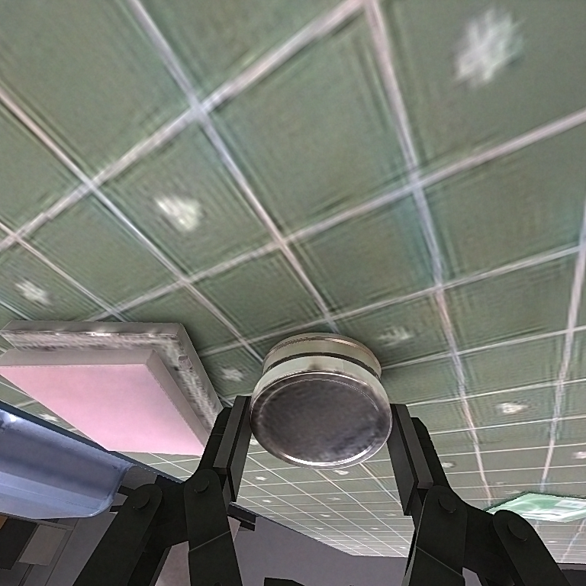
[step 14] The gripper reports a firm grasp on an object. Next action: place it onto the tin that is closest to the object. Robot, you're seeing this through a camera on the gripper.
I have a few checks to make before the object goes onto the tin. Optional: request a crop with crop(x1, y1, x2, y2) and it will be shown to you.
crop(190, 280, 430, 520)
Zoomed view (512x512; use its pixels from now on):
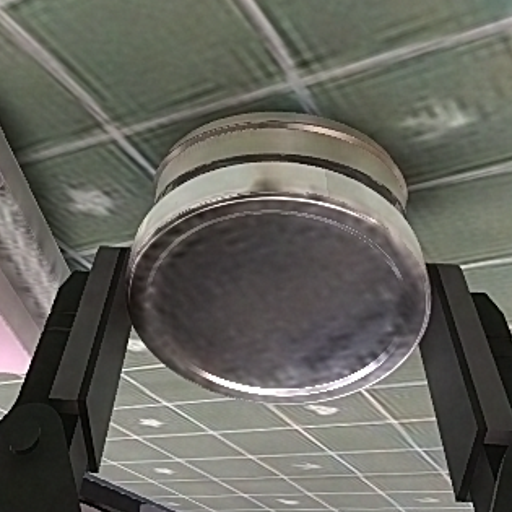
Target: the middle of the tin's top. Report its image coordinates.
x=277, y=228
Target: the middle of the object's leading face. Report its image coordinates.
x=274, y=277
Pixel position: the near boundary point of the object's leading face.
x=274, y=160
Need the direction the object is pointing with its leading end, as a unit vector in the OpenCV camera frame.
[0.07, -0.44, 0.90]
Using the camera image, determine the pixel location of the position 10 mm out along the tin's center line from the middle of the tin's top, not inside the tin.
x=277, y=266
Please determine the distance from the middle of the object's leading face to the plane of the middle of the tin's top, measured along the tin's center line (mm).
15.3 mm
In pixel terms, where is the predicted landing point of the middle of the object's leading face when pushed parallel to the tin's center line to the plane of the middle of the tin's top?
x=274, y=217
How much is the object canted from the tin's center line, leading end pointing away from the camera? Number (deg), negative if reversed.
16
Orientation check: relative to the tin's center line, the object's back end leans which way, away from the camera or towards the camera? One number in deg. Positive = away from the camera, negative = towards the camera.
-16
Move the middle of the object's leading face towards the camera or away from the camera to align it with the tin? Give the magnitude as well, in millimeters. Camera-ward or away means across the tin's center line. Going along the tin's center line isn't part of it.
Away, 5.4 mm
